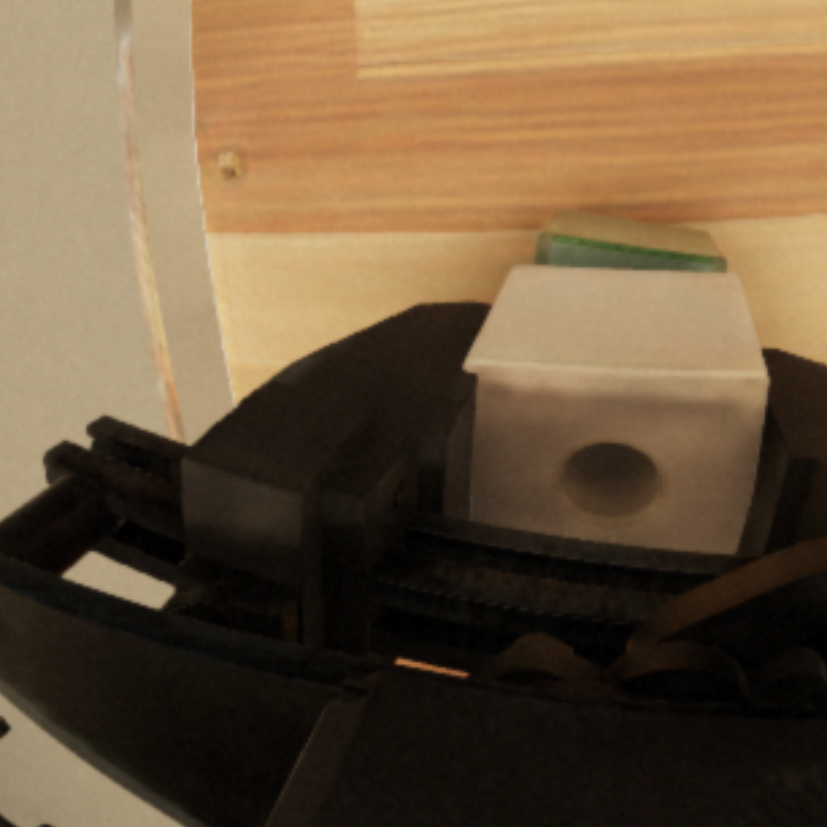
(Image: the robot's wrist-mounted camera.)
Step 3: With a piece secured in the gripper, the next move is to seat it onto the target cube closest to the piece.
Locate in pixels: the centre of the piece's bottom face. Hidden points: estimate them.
[621, 364]

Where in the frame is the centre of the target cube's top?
[619, 338]

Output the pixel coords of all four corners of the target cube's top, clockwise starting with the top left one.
[538, 231], [728, 259], [695, 436], [513, 410]

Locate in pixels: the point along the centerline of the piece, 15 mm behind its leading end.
[616, 422]

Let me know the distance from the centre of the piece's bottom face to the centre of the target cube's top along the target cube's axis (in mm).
11.5 mm

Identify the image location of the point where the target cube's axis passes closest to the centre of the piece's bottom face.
[617, 363]

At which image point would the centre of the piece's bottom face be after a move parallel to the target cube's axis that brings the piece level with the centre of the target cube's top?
[622, 339]

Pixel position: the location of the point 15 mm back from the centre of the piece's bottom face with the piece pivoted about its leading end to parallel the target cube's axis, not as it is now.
[619, 404]

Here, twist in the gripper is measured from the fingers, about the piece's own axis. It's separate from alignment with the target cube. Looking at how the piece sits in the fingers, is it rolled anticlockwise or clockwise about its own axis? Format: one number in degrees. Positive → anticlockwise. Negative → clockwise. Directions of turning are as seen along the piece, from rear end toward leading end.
6

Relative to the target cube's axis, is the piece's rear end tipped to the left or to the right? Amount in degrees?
left, 1 deg

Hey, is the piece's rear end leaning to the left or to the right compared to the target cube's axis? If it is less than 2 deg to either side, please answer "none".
none

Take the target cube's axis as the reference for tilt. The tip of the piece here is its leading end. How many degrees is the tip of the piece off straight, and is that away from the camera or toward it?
9°, toward the camera

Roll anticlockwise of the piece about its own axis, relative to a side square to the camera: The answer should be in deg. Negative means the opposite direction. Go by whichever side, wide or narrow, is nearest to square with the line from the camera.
2

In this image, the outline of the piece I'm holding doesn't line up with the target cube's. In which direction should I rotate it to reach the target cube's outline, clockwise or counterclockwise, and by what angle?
Clockwise, 6°.

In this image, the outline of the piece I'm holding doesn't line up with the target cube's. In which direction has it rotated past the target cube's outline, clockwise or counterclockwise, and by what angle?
Counterclockwise, 6°.
